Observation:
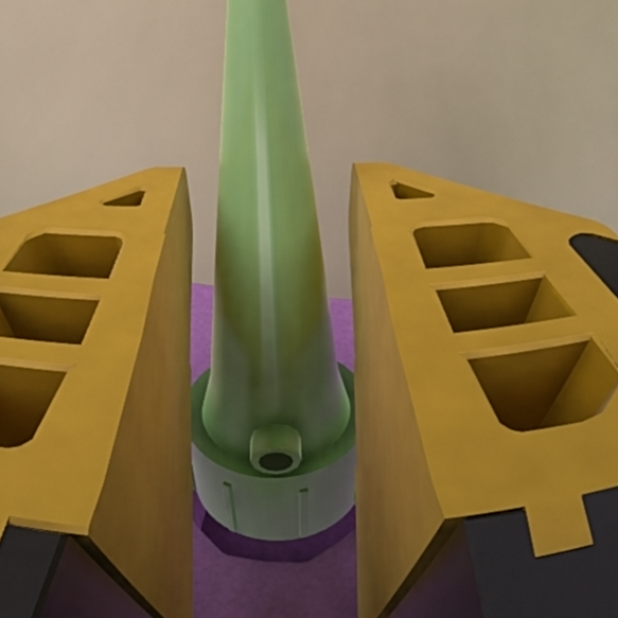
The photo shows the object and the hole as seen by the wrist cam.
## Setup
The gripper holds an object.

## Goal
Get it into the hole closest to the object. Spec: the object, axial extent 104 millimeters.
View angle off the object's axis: 35°
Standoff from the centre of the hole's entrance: 9 mm

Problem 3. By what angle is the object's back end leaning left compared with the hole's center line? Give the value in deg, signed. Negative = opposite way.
-1

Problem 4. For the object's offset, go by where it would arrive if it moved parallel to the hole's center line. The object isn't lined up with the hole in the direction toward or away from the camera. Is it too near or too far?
Too near

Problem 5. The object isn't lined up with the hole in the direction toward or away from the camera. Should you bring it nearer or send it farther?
Farther
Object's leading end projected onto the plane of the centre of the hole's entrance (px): (280, 492)
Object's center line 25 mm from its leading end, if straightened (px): (274, 405)

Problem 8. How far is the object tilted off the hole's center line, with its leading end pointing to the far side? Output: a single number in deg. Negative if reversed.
-8

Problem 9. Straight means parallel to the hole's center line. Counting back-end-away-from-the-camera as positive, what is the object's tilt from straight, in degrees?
8 degrees
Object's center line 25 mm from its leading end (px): (275, 387)
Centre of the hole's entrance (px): (277, 481)
